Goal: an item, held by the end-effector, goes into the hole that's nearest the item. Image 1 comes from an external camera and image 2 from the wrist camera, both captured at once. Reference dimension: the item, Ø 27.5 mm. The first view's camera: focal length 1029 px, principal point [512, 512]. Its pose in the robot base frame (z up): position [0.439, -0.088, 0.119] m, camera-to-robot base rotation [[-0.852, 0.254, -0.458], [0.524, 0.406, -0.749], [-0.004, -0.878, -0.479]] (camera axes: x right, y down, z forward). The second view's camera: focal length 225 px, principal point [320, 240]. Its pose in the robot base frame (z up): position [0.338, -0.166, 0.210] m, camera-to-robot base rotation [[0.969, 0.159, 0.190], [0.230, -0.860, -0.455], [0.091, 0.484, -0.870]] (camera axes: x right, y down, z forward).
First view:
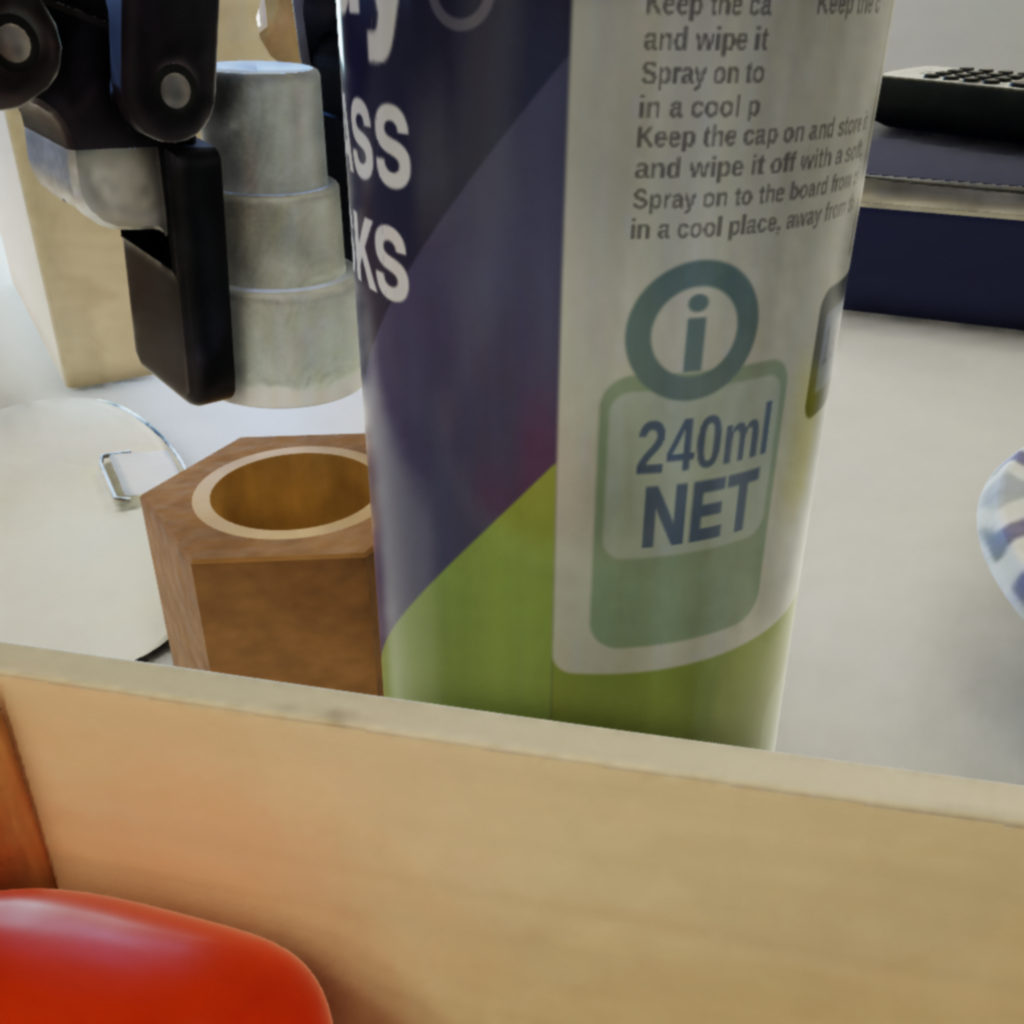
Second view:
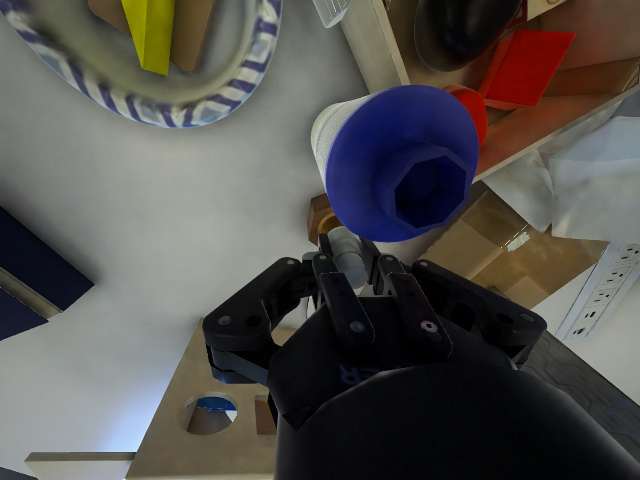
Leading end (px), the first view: [285, 376]
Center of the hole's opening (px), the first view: [295, 488]
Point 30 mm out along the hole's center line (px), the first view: [276, 322]
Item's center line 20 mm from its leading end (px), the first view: [276, 255]
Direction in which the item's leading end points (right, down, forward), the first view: [-0.04, 0.87, 0.49]
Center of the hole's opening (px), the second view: [337, 230]
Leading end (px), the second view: [341, 242]
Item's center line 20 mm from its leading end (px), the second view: [345, 255]
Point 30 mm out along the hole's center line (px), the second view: [343, 248]
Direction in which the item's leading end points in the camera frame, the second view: [-0.07, -0.45, 0.89]
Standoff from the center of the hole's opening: 20.8 mm
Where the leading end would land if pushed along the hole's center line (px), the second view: [337, 230]
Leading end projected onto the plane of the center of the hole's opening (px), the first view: [298, 489]

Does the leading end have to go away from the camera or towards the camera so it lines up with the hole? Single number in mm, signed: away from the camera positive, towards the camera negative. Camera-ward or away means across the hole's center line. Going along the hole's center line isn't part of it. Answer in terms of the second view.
0.5

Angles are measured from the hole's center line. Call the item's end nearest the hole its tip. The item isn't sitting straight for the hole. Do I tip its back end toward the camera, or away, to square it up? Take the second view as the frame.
Away

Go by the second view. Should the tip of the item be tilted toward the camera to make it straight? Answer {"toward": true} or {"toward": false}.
{"toward": true}

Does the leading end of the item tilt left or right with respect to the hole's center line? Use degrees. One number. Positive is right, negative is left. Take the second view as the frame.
1

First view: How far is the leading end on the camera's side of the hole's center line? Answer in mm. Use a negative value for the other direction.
0.3
